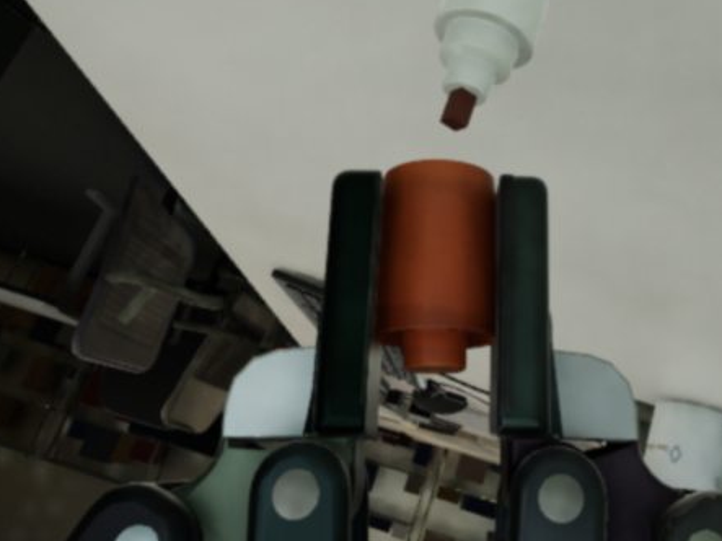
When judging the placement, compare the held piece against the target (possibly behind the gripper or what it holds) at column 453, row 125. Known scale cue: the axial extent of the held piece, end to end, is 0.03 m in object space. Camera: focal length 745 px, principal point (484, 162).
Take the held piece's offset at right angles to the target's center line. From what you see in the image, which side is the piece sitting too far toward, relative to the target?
The right

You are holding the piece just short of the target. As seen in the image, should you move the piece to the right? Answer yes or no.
No

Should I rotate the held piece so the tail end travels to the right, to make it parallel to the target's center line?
no

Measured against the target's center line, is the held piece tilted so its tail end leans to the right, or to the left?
right

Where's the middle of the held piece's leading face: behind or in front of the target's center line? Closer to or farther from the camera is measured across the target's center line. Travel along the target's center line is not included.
behind

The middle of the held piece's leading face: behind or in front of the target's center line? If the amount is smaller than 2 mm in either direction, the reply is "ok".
behind

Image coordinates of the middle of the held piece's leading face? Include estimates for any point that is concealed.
(439, 180)

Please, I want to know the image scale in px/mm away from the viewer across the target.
2.7

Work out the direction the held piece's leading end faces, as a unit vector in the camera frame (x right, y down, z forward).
[0.00, -0.92, 0.39]

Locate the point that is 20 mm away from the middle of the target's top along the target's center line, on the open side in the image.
(414, 236)

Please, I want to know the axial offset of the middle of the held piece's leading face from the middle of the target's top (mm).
8

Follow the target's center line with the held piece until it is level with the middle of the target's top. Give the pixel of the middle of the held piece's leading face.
(454, 135)

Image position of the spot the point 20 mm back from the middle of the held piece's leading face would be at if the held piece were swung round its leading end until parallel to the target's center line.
(399, 295)
